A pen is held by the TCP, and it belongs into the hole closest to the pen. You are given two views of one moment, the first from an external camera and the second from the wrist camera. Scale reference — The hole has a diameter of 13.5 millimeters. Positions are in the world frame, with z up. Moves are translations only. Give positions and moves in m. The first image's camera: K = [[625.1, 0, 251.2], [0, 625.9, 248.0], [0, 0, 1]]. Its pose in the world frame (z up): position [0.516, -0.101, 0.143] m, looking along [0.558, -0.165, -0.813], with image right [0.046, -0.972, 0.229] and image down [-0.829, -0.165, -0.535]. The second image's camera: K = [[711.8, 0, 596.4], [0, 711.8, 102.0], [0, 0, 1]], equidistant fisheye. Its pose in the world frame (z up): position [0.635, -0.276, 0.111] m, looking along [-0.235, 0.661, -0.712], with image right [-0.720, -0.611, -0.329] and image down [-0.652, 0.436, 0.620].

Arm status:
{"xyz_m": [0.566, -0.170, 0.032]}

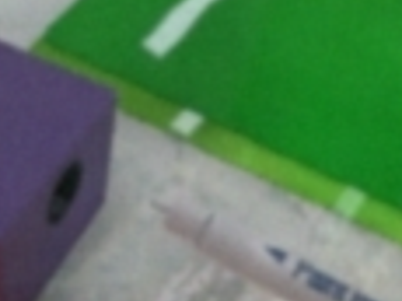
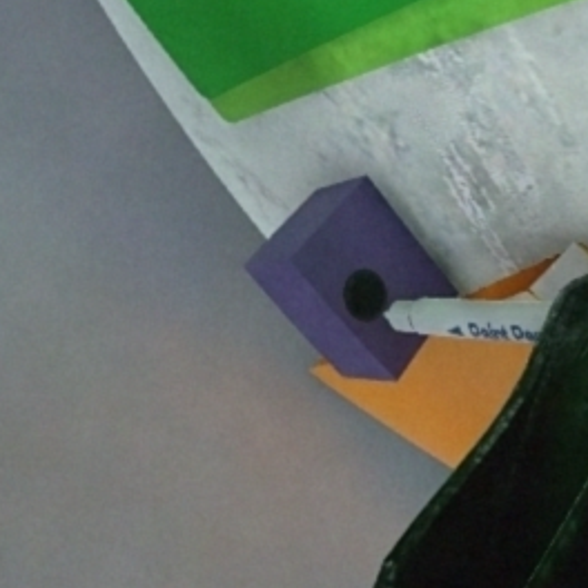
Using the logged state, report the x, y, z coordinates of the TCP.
[0.566, -0.170, 0.032]
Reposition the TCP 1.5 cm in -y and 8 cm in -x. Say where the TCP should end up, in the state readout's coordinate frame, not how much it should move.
[0.486, -0.185, 0.032]
